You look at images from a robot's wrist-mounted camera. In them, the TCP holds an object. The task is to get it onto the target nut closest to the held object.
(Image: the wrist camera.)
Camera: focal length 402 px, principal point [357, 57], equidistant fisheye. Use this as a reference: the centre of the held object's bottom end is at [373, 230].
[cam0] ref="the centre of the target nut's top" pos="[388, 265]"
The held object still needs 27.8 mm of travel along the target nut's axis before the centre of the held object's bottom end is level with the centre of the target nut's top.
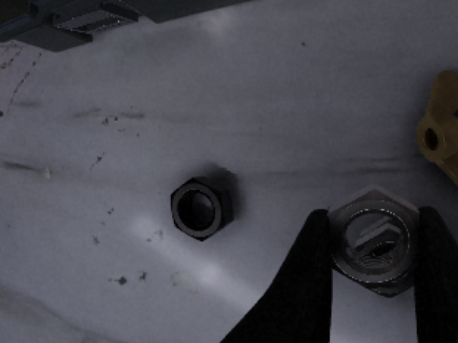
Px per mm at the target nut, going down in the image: 2.7
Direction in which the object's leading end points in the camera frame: [0.02, 0.16, 0.99]
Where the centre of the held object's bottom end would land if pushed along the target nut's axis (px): [372, 212]
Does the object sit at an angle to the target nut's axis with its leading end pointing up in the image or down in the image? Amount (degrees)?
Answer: Up, 3 degrees
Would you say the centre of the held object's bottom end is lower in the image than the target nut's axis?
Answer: No
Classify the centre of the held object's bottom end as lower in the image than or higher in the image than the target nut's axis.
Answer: Higher
